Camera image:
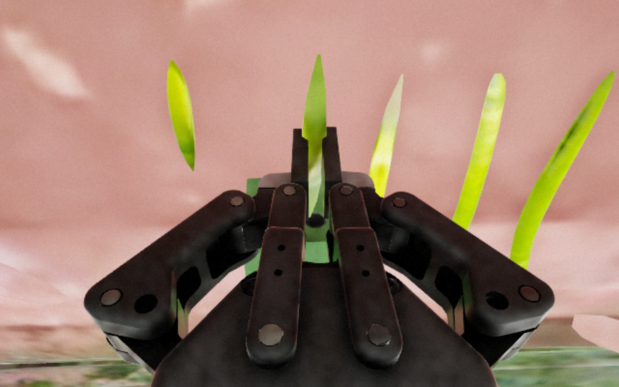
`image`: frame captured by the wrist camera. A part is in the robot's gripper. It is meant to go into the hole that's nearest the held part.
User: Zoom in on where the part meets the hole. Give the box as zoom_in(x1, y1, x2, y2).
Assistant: zoom_in(260, 130, 360, 230)
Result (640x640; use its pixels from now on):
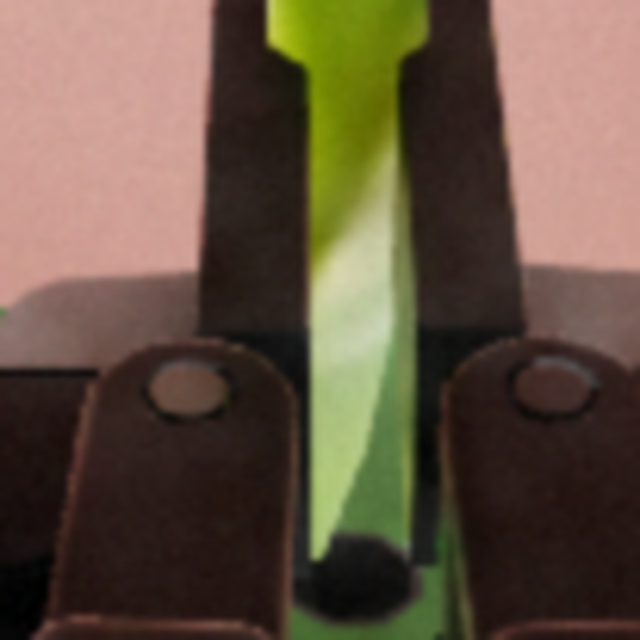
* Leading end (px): (314, 556)
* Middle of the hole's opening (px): (348, 577)
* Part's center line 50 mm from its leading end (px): (338, 132)
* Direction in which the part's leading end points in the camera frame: [-0.03, 0.65, 0.76]
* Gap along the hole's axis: 1.9 mm
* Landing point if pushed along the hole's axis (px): (313, 573)
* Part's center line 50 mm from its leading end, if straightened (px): (331, 43)

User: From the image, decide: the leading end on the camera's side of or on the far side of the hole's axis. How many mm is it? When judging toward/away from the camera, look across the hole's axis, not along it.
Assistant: Far side, 0.3 mm

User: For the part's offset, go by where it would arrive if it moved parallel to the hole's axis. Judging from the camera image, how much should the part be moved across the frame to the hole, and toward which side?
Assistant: 3.0 mm toward the right

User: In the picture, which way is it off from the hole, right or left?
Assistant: left

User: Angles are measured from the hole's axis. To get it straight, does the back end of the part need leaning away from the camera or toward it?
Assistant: Away from the camera

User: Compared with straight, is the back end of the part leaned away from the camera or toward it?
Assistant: Toward the camera
